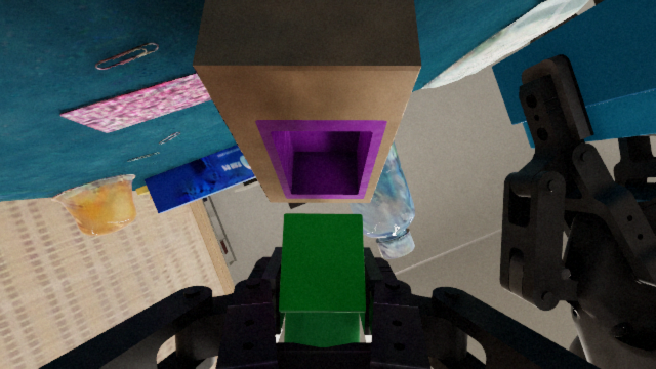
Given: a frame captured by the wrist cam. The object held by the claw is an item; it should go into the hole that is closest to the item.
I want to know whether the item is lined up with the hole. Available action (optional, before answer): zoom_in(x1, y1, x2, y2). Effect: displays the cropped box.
zoom_in(210, 20, 550, 360)
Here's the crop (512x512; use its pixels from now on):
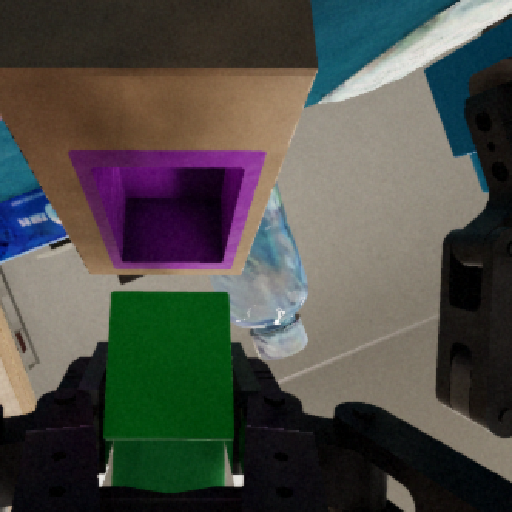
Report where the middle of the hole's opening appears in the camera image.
[170, 225]
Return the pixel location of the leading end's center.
[169, 318]
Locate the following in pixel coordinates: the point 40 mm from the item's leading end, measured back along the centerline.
[168, 455]
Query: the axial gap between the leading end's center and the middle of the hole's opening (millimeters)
23.1 mm
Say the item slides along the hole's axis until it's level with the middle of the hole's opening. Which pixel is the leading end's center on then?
[170, 249]
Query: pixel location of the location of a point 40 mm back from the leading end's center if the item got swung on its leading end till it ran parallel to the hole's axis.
[167, 455]
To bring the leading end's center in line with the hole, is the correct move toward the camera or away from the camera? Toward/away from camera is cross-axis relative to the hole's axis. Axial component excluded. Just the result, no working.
Toward
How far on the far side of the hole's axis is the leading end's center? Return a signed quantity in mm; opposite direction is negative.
20.5
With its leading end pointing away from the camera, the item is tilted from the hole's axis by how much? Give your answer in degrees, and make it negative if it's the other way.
0
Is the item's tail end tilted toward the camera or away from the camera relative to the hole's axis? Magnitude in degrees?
0°
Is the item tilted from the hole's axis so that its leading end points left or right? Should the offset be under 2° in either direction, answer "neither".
neither
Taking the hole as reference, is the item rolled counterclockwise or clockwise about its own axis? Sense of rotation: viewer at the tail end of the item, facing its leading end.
Clockwise
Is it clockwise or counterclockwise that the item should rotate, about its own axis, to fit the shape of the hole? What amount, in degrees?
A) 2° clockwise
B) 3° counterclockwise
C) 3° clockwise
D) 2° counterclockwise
D
